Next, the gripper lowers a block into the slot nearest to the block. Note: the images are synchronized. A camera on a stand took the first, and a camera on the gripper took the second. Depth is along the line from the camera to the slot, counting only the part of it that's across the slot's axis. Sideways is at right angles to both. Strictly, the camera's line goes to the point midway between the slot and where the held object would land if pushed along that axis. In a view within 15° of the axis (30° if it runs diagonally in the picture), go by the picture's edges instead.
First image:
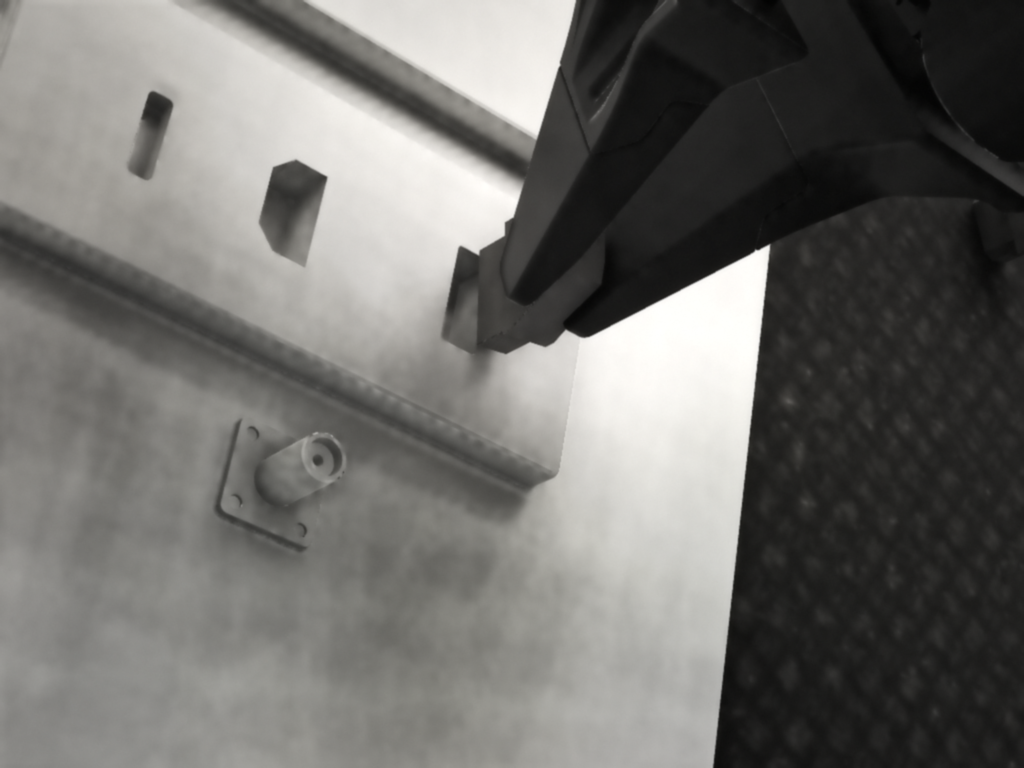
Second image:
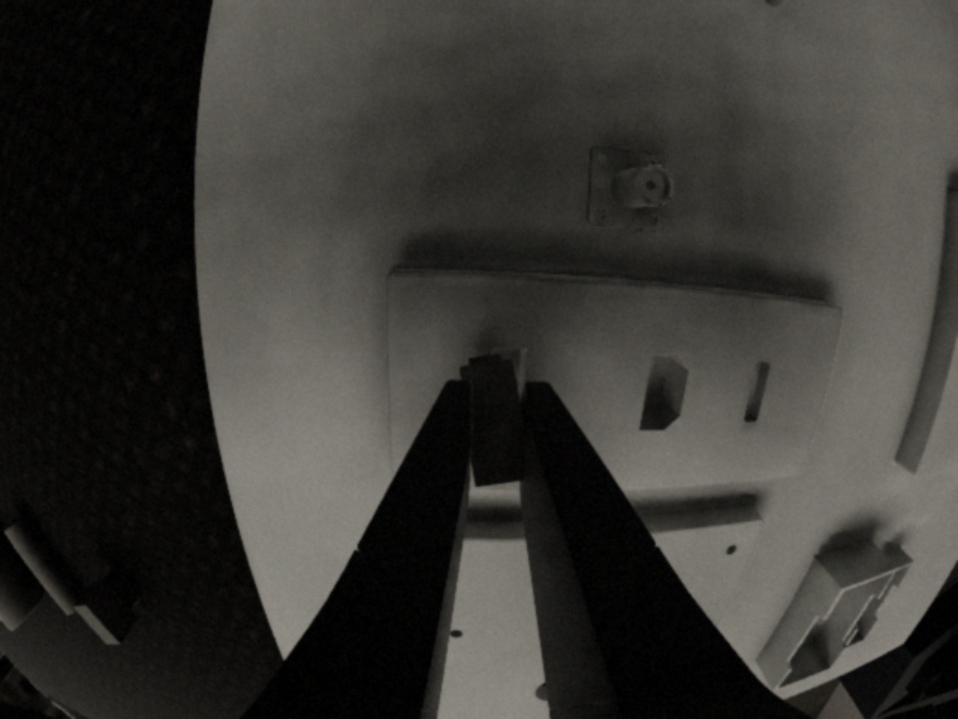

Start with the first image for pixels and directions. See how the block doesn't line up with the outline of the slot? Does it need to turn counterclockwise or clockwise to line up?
clockwise
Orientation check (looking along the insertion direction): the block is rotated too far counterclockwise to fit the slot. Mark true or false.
True
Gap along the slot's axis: 3 mm
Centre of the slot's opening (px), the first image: (467, 299)
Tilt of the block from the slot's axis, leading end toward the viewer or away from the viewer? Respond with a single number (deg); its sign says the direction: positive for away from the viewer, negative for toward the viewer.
1
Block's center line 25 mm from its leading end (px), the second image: (499, 455)
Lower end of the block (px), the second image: (490, 398)
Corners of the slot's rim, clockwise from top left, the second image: (491, 347), (527, 349), (520, 433), (486, 432)
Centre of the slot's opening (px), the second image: (506, 392)
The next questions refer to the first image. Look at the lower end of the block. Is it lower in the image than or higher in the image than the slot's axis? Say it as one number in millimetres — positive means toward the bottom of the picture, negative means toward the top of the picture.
3
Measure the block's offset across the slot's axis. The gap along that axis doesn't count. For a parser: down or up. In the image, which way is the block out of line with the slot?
down
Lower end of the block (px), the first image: (492, 301)
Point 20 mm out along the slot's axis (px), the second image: (516, 434)
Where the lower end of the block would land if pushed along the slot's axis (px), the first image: (483, 307)
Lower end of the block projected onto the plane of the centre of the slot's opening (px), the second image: (489, 393)
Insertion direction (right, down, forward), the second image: [-0.03, -0.30, 0.95]
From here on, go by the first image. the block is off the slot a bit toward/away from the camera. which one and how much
away, 3 mm
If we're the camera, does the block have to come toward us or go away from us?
toward us
